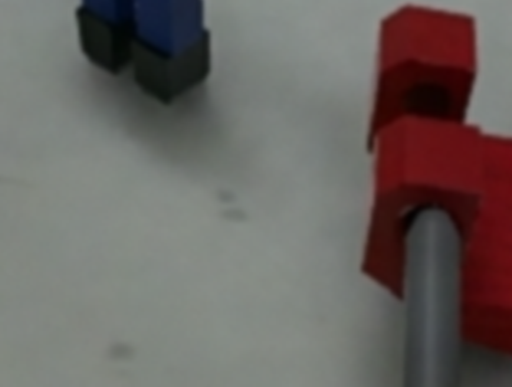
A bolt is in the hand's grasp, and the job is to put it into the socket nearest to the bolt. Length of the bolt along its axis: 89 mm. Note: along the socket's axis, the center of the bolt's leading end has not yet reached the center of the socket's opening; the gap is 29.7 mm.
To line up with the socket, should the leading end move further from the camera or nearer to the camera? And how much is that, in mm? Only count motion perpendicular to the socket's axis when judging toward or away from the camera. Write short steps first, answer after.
Leading end at (433, 217), socket at (427, 105)
Gap along the axis ≈ 29.7 mm
Pushed straight in, it lands at (431, 89)
Its miss has a component of 16.8 px nearer to the camera
Scale that way ≈ 4.76 px/mm
Offset = 16.8 / 4.76 = 3.5 mm
Answer: further, 3.5 mm
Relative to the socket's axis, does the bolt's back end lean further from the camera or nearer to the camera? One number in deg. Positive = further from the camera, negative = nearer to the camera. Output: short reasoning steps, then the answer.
If it were straight, the bolt would be seen about 46° from end-on
It's seen about 51° from end-on
Its back end leans 51 - 46 = 5° further from the camera, so its leading end points nearer to the camera
Answer: 5
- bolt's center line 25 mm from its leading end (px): (431, 360)
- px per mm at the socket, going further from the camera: 4.7
